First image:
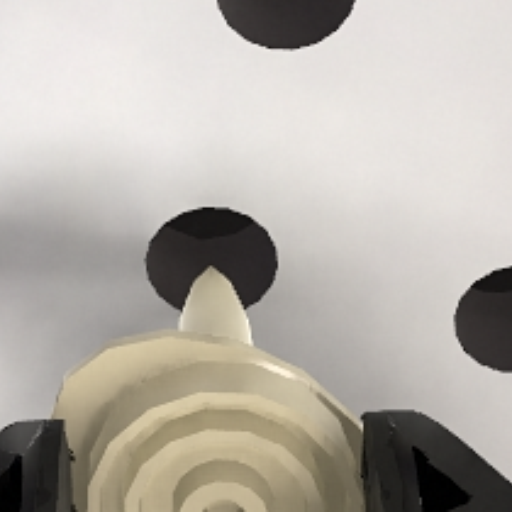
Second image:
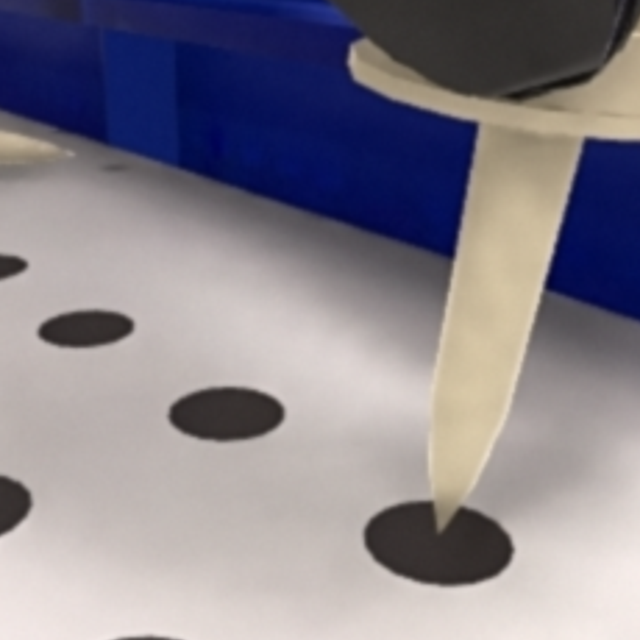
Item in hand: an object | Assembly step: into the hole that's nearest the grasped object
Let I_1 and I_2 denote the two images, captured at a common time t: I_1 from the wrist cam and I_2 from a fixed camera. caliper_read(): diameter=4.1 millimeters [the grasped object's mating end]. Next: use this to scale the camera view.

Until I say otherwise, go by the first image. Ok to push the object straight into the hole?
Not yet. Swing the object's tail end 11° away from the viewer, pivoting on its leading end. Then push it straight in.
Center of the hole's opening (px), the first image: [211, 262]
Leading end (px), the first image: [210, 265]
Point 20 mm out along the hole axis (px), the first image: [220, 425]
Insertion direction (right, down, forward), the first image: [0.06, -0.45, 0.89]
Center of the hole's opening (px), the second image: [437, 540]
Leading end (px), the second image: [438, 534]
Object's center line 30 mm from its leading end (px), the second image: [532, 128]
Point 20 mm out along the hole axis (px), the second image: [443, 267]
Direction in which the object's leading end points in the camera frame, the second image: [-0.12, 0.94, 0.33]
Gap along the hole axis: 0 mm
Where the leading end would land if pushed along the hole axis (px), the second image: [438, 540]
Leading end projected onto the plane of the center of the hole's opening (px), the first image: [210, 262]
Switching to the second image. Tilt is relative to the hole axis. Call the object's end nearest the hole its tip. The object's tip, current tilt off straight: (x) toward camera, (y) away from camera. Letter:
y
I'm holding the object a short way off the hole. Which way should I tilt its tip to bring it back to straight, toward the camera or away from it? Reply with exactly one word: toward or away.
toward
